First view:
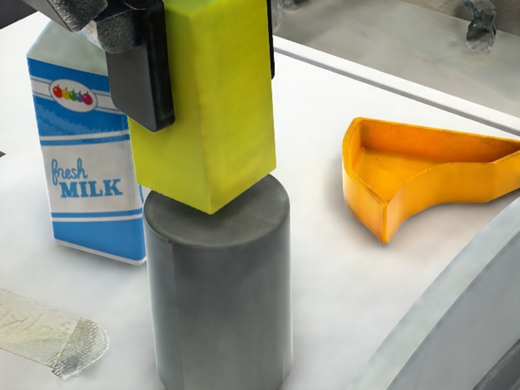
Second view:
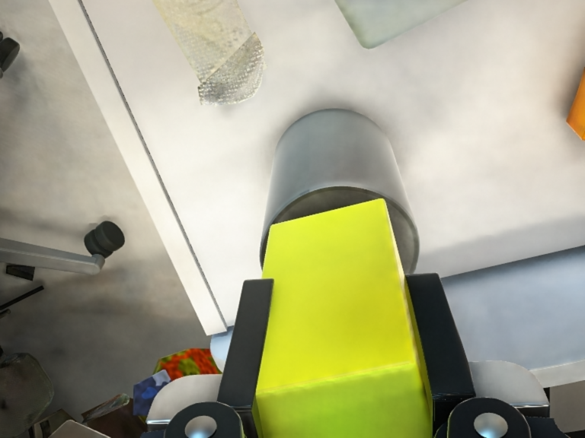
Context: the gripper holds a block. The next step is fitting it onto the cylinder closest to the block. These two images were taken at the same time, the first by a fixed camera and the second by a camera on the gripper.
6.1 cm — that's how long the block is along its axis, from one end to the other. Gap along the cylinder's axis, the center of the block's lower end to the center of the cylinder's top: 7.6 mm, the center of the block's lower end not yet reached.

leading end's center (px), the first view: [206, 176]
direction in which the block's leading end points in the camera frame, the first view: [0.06, 0.83, 0.55]
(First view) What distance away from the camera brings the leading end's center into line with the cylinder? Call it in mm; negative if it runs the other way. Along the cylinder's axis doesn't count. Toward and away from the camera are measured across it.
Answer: -3
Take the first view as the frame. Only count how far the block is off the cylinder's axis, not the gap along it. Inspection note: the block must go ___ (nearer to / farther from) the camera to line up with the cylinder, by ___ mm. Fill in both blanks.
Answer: Nearer to, 3 mm
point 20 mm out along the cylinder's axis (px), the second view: [342, 298]
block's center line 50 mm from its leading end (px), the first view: [191, 19]
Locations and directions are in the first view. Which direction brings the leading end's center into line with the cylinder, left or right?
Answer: right
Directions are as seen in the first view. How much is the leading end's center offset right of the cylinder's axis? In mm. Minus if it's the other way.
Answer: -2
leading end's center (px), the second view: [340, 259]
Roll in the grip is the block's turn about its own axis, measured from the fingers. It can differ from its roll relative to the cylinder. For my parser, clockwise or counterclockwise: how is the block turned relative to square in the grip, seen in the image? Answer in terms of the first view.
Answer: counterclockwise
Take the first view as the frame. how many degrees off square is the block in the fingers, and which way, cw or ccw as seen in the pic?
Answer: 11° ccw
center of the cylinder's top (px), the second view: [339, 255]
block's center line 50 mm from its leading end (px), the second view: [346, 397]
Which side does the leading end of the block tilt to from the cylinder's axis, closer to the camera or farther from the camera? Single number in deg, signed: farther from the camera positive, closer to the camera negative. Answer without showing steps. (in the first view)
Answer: -1
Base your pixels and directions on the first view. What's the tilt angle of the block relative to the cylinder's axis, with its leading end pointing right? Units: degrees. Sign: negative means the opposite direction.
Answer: +2
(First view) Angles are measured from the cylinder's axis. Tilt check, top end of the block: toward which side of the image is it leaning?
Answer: Left
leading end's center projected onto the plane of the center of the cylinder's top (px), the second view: [339, 243]
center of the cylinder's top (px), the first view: [215, 203]
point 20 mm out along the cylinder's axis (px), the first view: [211, 145]
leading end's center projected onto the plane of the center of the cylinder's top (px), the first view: [208, 198]
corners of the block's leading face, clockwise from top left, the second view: [269, 224], [384, 196], [408, 292], [301, 315]
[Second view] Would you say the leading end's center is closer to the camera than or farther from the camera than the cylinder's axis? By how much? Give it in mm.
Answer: closer, 4 mm
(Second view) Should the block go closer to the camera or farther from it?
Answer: Farther
